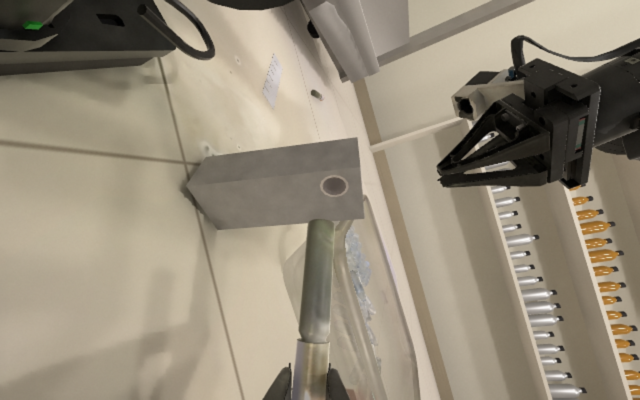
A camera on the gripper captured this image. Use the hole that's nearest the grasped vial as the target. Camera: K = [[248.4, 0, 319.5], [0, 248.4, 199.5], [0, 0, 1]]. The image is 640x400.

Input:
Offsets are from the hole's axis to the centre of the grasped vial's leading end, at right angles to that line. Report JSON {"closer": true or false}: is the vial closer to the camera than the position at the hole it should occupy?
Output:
{"closer": true}
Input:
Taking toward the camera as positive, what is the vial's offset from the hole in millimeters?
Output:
4.5 mm
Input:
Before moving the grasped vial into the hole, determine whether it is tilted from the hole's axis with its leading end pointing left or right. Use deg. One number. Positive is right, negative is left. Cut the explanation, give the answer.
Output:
1
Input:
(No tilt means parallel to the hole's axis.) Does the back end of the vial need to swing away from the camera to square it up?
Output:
No
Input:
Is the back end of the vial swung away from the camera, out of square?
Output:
Yes
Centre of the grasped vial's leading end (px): (321, 222)
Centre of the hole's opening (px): (334, 186)
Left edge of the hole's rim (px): (322, 185)
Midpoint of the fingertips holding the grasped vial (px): (308, 379)
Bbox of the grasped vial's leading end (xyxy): [308, 218, 334, 226]
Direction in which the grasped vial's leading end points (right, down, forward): [0.07, -0.93, 0.36]
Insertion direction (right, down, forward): [0.06, -0.69, 0.72]
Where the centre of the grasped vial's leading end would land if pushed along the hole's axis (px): (324, 180)
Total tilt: 25°
